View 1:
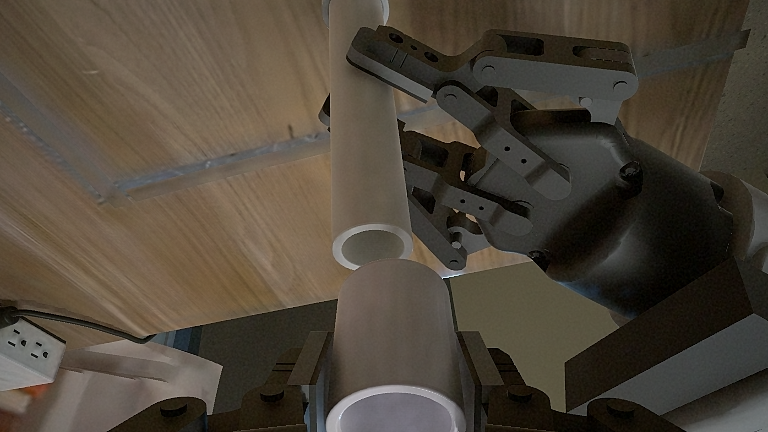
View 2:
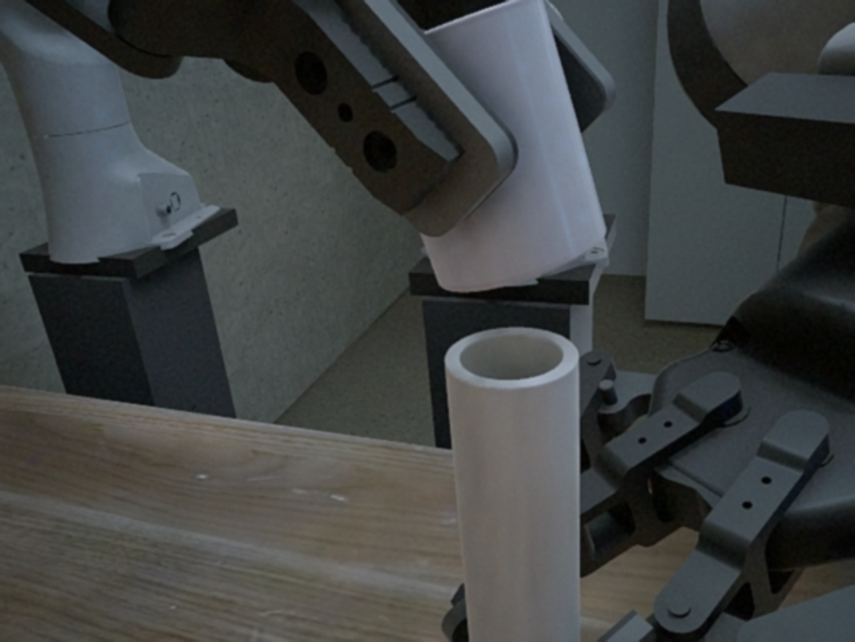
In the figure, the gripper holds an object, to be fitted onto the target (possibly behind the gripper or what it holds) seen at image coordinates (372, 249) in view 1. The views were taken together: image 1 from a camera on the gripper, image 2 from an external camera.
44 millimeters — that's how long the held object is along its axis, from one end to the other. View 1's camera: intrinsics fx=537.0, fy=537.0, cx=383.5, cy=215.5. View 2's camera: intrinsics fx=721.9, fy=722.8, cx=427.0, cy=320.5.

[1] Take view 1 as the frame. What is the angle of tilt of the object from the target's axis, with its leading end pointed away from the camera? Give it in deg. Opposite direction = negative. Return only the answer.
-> 15

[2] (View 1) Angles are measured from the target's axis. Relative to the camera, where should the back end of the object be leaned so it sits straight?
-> Away from the camera
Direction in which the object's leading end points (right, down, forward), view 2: [0.33, 0.89, 0.30]
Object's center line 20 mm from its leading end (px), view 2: [489, 157]
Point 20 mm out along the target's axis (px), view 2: [507, 260]

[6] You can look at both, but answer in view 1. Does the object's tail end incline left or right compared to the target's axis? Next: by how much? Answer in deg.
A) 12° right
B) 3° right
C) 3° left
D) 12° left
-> C

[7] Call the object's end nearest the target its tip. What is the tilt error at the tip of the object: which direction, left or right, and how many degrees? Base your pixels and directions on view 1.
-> Right, 3°
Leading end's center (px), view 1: [393, 299]
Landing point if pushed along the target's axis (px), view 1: [389, 249]
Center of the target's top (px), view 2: [510, 354]

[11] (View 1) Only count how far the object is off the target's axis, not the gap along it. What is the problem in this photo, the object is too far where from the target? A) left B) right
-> B
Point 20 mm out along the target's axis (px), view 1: [376, 303]
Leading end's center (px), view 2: [520, 256]
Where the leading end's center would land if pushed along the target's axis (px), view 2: [523, 343]
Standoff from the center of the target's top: 0.019 m
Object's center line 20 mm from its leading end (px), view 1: [394, 351]
